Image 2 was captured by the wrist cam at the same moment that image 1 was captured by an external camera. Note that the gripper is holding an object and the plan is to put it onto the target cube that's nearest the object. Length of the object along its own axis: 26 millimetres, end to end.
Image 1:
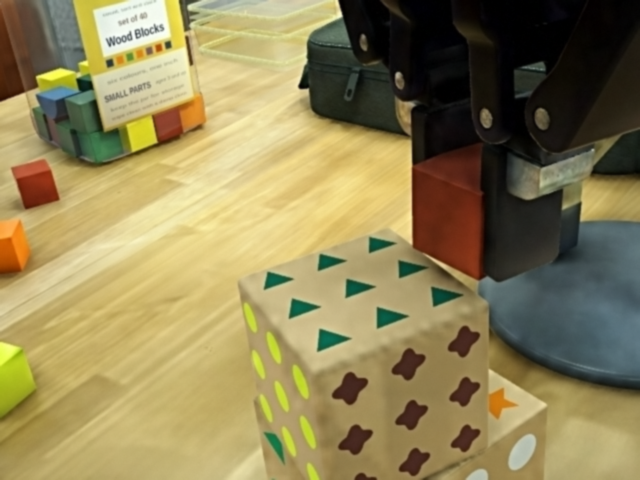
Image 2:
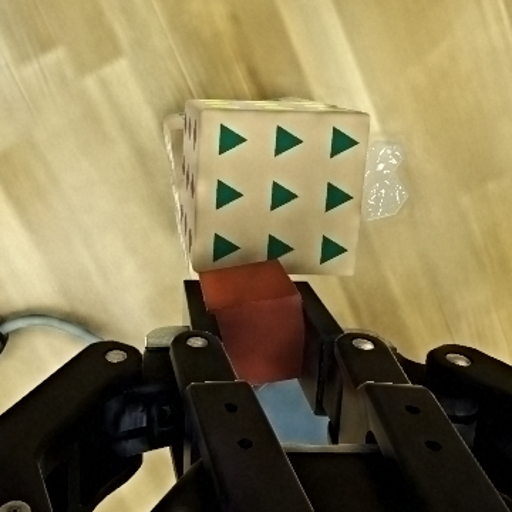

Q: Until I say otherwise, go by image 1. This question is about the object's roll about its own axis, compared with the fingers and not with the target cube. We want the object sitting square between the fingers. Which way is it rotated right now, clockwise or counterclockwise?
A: Right now it's rotated counterclockwise, by 11°.

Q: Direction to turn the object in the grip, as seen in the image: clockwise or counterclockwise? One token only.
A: clockwise

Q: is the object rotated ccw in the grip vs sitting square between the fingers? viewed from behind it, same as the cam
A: yes

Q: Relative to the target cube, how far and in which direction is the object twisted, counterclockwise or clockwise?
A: It's twisted 12° counterclockwise.

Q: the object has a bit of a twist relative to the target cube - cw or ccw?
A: ccw

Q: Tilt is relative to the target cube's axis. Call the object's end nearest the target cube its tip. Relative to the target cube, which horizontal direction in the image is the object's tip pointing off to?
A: Left

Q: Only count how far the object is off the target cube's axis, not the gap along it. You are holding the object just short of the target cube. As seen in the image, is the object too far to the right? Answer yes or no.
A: Yes

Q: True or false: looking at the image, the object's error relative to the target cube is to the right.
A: True

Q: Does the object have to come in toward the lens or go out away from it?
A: in

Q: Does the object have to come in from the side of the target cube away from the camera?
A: Yes

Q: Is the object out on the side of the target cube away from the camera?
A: Yes
